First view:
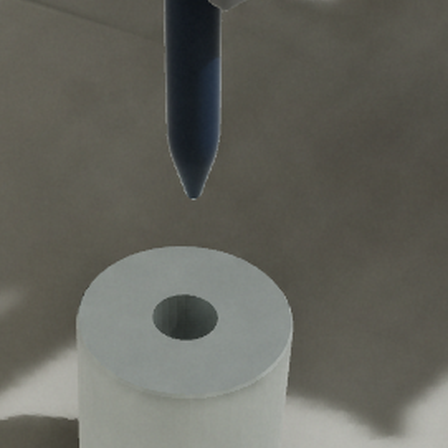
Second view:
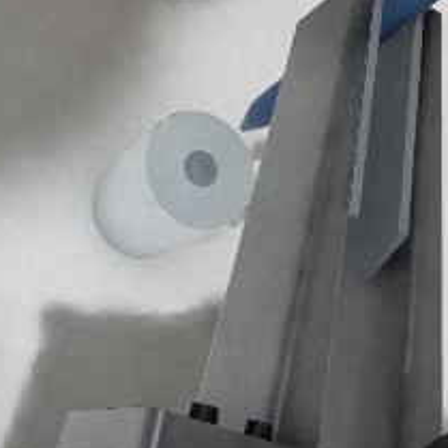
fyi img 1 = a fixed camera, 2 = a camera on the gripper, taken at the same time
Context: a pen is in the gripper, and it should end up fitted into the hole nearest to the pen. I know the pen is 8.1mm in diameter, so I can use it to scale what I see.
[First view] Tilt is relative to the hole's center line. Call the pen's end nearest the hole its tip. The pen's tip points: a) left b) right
b
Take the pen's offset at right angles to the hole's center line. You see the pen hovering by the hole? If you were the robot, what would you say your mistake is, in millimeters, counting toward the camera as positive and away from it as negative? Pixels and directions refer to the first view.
+3 mm
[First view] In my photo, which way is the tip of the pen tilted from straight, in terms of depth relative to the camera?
Away from the camera
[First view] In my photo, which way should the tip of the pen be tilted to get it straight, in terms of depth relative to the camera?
Toward the camera
